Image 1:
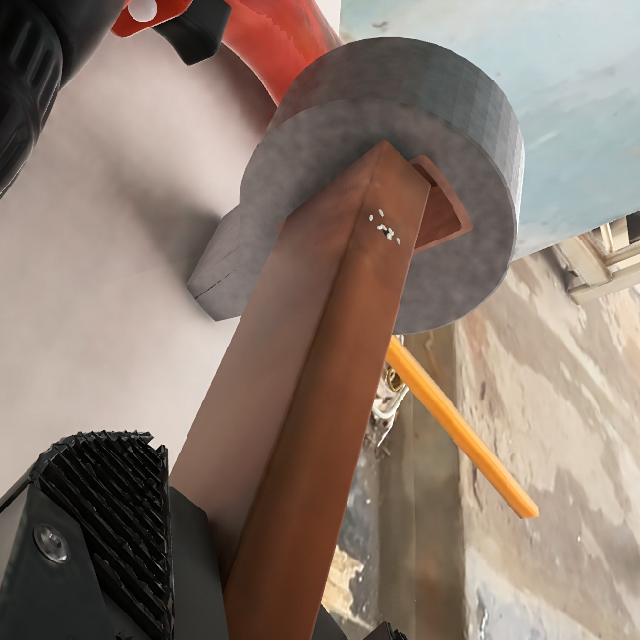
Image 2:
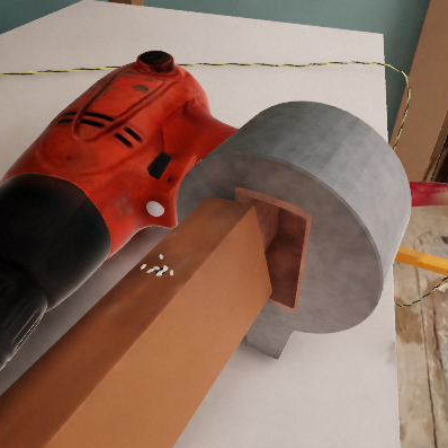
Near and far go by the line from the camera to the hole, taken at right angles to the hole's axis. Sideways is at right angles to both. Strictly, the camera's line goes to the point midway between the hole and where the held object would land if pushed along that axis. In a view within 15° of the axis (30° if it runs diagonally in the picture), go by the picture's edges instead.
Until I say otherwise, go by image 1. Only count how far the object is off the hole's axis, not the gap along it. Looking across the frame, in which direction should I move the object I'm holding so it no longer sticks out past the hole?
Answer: To the right.
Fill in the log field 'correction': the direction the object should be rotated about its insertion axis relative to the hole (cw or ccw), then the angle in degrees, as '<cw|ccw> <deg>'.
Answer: cw 12
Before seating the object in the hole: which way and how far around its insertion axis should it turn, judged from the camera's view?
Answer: clockwise 12°
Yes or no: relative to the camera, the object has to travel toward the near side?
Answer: No
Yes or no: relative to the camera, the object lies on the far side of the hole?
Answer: No
